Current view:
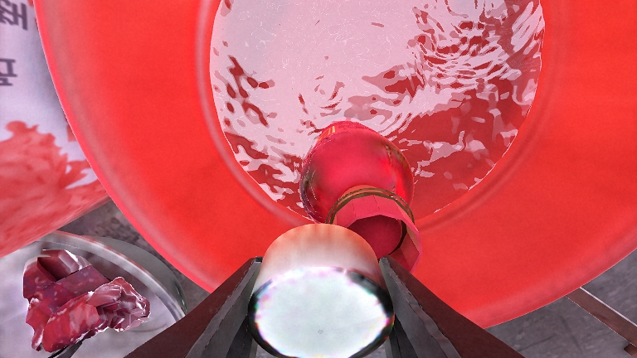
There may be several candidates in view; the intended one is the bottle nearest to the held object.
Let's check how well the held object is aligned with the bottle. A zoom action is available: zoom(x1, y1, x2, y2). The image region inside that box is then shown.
zoom(170, 18, 510, 358)
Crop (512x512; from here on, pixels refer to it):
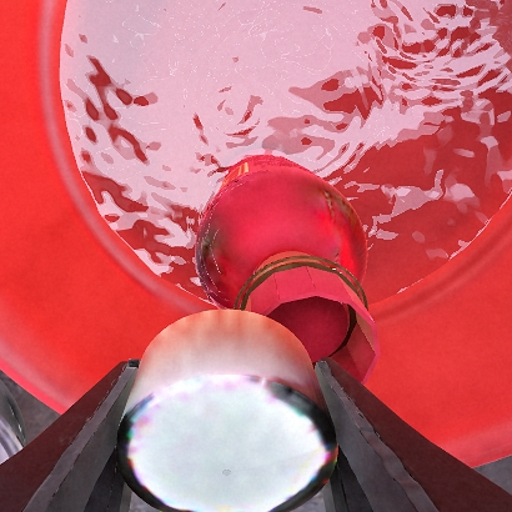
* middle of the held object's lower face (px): (225, 380)
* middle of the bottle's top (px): (311, 353)
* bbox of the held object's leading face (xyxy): [139, 307, 312, 440]
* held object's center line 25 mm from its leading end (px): (225, 473)
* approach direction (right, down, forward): [0.03, -0.33, 0.94]
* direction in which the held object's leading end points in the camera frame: [0.00, -0.40, 0.92]
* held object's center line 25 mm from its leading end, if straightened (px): (222, 467)
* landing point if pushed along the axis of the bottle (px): (226, 351)
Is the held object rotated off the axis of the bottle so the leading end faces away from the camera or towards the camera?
towards
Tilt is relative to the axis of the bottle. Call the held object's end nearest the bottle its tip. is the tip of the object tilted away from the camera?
no
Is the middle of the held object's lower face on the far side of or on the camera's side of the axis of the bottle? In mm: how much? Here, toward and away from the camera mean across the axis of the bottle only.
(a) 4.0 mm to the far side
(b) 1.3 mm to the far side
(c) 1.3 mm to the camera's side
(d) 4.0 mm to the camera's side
d
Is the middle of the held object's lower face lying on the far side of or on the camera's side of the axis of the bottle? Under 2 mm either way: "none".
camera's side
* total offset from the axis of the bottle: 24.8 mm
